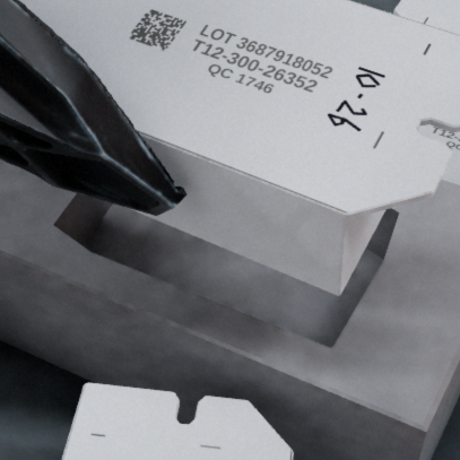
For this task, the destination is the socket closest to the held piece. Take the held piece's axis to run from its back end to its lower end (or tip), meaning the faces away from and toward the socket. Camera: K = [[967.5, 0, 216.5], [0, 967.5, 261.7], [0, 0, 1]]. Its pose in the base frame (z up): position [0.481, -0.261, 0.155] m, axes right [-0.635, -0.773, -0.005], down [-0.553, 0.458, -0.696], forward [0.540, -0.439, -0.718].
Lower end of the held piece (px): (230, 150)
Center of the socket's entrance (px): (226, 217)
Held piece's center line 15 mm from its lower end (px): (224, 97)
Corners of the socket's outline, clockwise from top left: (144, 114), (415, 206), (332, 348), (34, 229)
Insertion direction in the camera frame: [0.00, 0.70, 0.72]
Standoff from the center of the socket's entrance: 24.2 mm
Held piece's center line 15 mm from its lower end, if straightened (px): (230, 83)
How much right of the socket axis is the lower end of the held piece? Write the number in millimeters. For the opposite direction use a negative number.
0.5
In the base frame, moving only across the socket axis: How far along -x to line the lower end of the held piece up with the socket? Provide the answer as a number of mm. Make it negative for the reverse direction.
-5.9
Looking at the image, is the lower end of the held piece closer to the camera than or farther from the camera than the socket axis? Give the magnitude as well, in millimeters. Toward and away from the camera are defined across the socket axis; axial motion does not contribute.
7.3 mm closer
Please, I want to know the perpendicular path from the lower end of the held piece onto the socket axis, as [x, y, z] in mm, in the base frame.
[5.9, -4.3, 0.0]
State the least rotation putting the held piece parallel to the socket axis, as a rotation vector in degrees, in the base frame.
[12, 8, 0]
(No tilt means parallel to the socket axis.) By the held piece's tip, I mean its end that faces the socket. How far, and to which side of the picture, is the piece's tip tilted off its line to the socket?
4° to the right
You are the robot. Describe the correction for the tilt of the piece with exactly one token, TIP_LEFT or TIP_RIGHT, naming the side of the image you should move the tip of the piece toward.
TIP_LEFT
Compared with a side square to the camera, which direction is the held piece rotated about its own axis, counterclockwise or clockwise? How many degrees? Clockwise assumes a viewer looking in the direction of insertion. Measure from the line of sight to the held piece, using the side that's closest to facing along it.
33° clockwise
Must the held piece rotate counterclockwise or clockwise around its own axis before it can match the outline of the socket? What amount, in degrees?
0°
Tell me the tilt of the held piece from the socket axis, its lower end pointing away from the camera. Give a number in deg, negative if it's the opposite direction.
13
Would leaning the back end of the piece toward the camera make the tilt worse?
Yes
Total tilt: 14°
